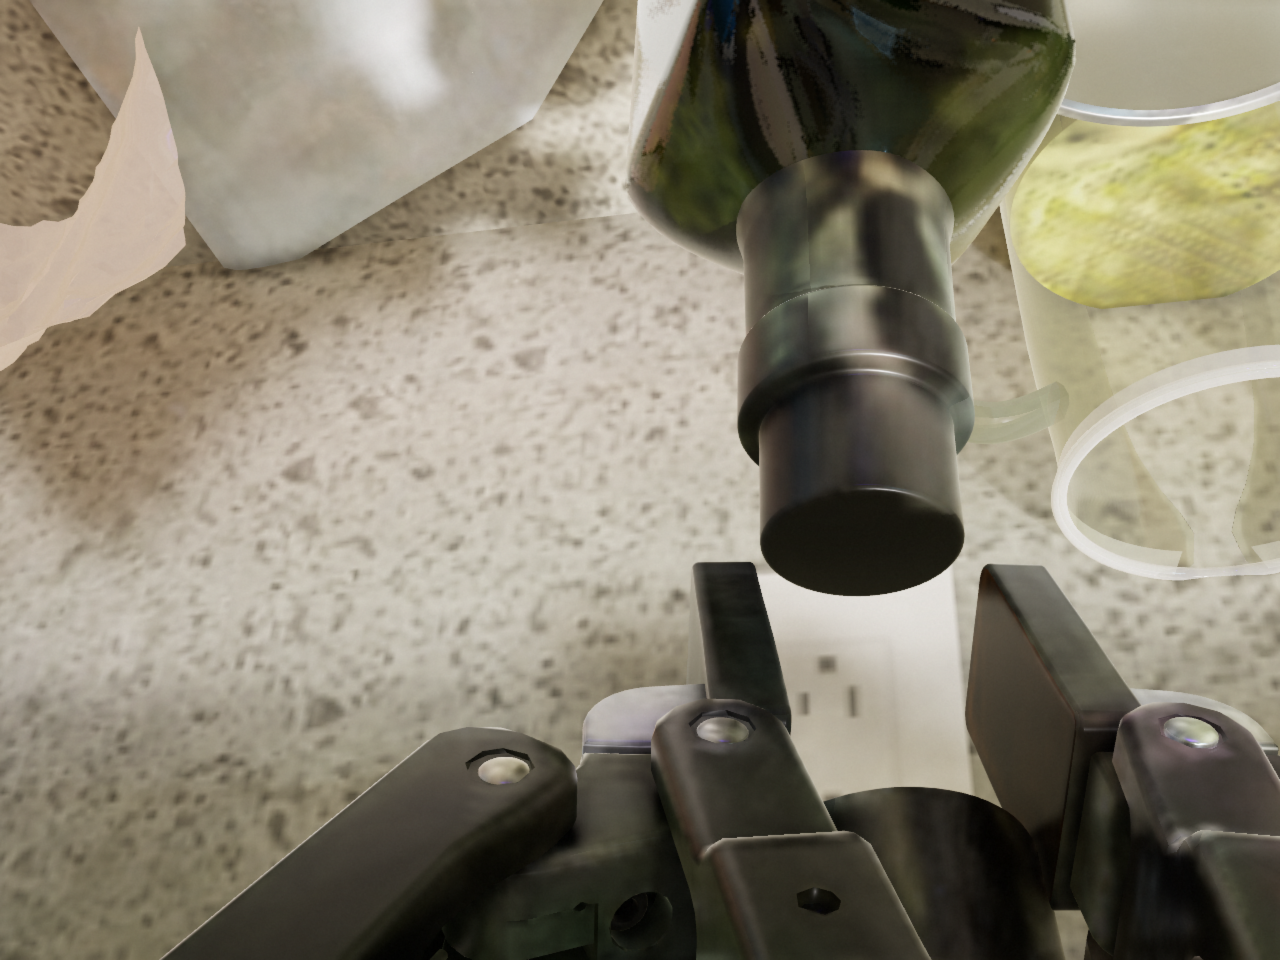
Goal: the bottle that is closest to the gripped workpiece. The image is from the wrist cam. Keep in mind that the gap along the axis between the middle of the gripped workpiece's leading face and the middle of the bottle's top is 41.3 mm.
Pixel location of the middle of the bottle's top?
(861, 547)
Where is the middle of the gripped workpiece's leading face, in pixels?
(890, 865)
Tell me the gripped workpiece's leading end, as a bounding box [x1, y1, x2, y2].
[745, 782, 1036, 938]
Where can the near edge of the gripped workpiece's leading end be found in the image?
(883, 782)
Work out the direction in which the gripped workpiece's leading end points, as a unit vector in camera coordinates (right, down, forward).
[-0.01, -0.69, 0.72]
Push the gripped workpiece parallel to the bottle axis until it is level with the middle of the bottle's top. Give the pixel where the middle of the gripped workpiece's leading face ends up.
(870, 529)
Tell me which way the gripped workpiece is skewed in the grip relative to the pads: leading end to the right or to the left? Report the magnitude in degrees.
0°
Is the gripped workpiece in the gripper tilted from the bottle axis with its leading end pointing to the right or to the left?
left
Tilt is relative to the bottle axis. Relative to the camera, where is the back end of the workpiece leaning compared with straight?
Toward the camera
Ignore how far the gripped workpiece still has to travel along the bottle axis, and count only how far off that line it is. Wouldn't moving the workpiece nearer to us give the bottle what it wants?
No
